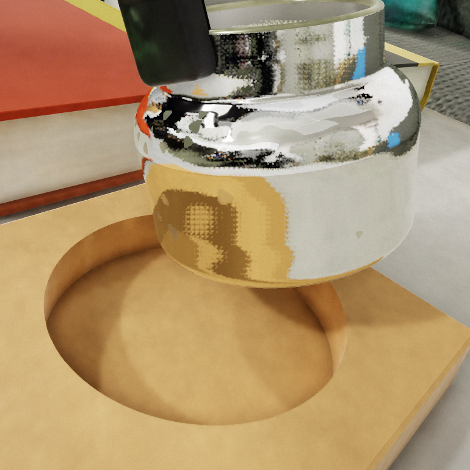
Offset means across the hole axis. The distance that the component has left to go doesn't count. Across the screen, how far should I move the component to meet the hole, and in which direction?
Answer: 17.9 mm to the left
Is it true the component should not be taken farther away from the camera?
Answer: Yes
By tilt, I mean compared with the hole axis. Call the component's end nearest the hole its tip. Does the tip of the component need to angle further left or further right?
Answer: Further left
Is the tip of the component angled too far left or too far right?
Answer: Too far right
